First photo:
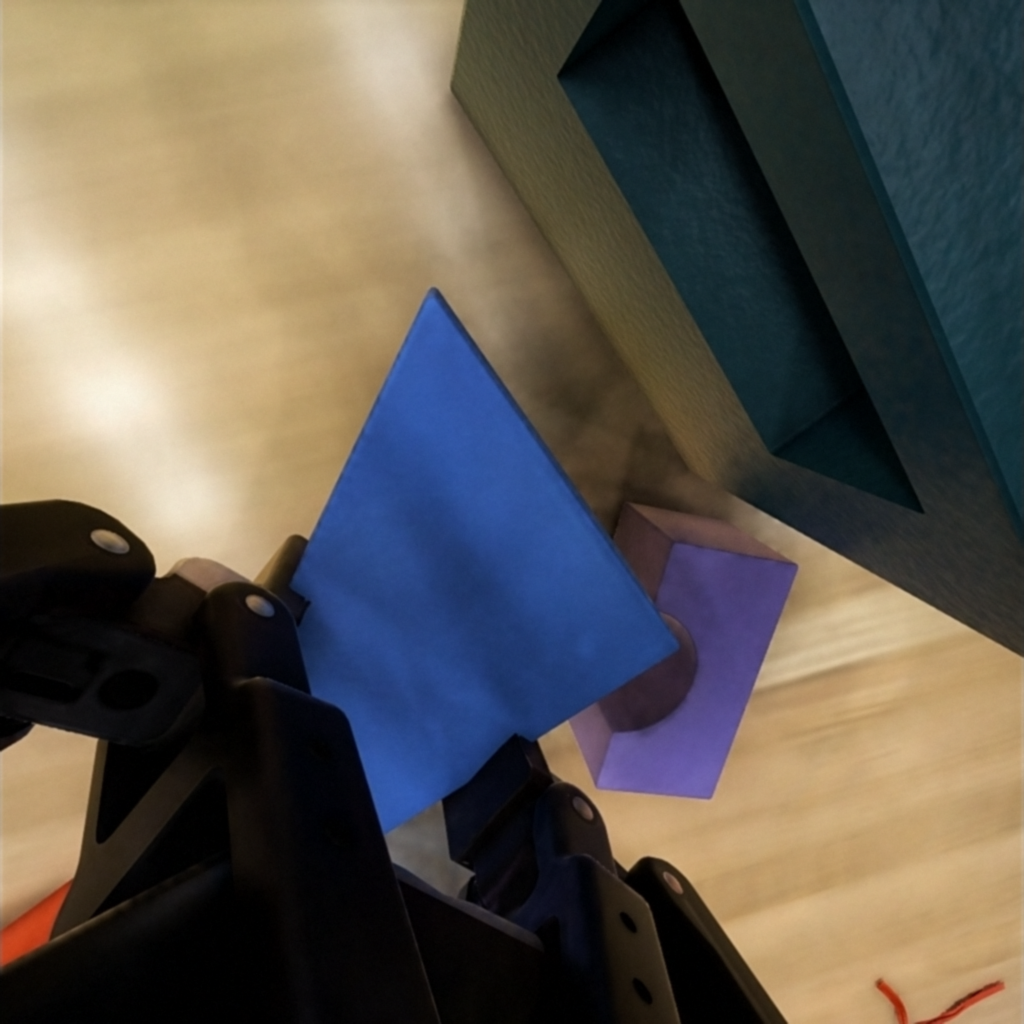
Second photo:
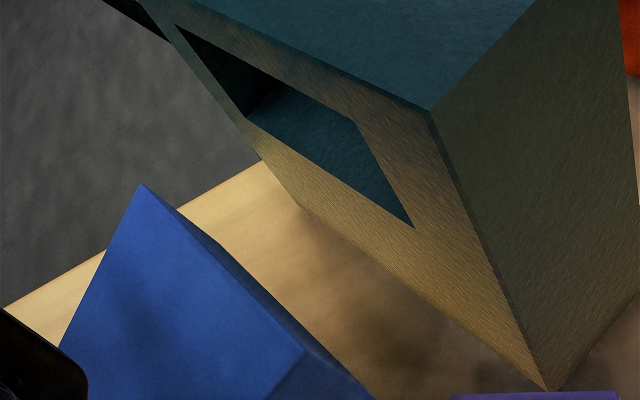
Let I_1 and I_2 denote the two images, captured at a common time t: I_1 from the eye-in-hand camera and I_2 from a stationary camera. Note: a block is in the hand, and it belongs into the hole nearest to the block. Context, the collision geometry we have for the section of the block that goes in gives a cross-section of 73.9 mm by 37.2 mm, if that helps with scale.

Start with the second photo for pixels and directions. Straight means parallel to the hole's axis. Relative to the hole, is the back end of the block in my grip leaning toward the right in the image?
Yes
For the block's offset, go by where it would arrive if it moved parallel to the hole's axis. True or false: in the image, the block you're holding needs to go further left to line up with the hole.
True
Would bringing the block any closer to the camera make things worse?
No
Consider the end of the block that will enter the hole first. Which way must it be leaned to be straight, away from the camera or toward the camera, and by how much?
Away from the camera, 3.6°
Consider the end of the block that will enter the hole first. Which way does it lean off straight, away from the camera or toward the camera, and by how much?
Toward the camera, 3.6°
